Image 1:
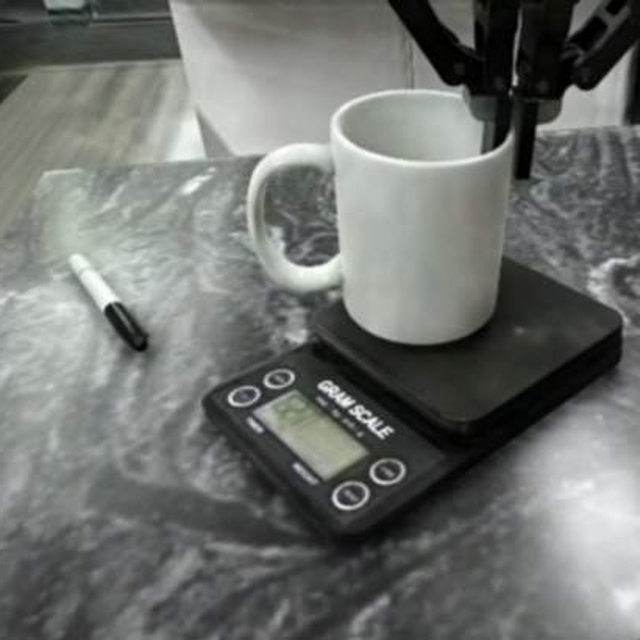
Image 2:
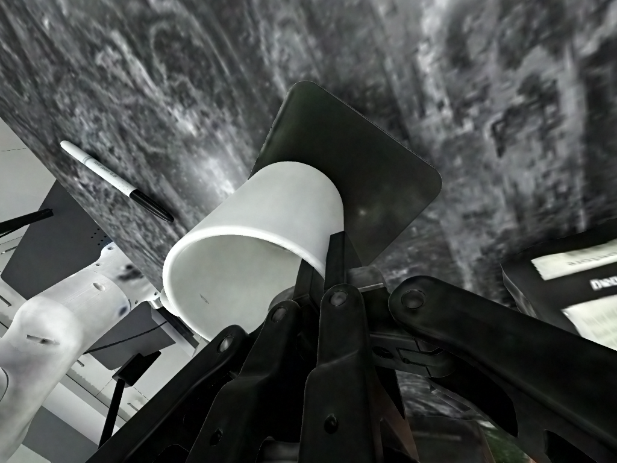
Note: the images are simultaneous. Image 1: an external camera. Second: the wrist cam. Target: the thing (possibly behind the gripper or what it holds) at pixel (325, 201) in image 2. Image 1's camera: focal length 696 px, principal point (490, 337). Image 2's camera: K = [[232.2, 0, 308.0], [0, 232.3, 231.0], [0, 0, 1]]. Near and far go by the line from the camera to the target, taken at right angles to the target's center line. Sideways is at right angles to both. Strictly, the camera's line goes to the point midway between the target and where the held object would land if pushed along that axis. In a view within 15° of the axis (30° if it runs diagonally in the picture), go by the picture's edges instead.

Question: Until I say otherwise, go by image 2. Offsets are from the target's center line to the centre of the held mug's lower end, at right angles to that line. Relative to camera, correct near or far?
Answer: Near
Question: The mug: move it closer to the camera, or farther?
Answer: Closer
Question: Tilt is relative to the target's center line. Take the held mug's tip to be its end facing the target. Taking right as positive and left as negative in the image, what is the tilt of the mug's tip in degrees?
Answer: -6°
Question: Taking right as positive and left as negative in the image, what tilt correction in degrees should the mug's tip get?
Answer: 6°
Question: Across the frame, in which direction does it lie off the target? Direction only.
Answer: left
